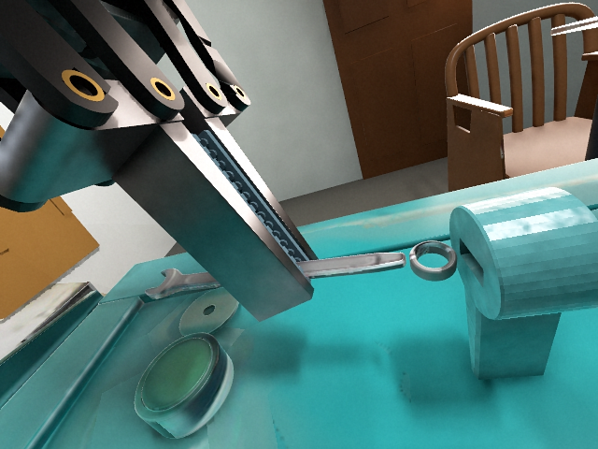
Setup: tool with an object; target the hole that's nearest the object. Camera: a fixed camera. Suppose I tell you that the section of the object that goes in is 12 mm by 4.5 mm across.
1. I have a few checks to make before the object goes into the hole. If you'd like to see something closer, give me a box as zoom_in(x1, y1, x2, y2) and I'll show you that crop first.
zoom_in(290, 150, 530, 390)
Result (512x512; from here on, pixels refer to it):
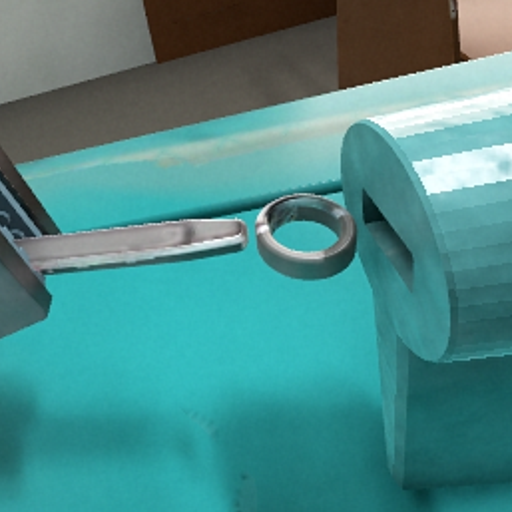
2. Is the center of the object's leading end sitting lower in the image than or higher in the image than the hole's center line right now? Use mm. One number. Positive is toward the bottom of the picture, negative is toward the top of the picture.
-1.4
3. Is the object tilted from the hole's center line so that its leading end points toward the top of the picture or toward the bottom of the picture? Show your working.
Leading end at [354, 230]
30 mm back along its center line: [129, 253]
If it were straight, that would be at [130, 270]
The difference has a component of 17.1 px toward the top of the picture
At about 6.93 px/mm, that's 17.1 / 6.93 = 2.5 mm
Its tail end leans asin(2.5 / 30) = 5° that way, so its leading end points toward the bottom of the picture
Final answer: down
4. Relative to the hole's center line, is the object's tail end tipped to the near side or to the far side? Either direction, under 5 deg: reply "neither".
neither
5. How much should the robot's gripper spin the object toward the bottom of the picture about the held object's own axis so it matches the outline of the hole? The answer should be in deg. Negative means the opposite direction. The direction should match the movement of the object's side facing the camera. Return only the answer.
-11
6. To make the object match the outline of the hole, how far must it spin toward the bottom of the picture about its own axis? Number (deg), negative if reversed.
-11
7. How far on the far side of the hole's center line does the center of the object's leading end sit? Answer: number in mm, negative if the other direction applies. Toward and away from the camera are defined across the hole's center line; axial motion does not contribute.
6.9
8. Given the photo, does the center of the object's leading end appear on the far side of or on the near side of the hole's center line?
far side
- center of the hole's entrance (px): [385, 237]
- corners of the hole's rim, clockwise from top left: [361, 185], [413, 255], [413, 295], [363, 222]
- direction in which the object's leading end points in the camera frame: [0.94, -0.15, -0.31]
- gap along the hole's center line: 1.3 mm
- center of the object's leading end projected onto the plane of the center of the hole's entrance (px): [365, 229]
